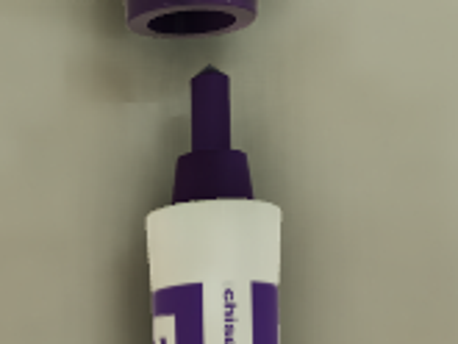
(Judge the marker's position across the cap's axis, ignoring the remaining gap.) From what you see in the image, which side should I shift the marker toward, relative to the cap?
The left
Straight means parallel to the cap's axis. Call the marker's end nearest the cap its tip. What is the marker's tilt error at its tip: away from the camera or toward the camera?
The tip is off by 4° away from the camera.
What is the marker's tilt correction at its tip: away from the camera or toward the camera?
The tip needs 4° toward the camera.
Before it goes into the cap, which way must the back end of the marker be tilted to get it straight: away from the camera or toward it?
The back end must be tilted 4° away from the camera.
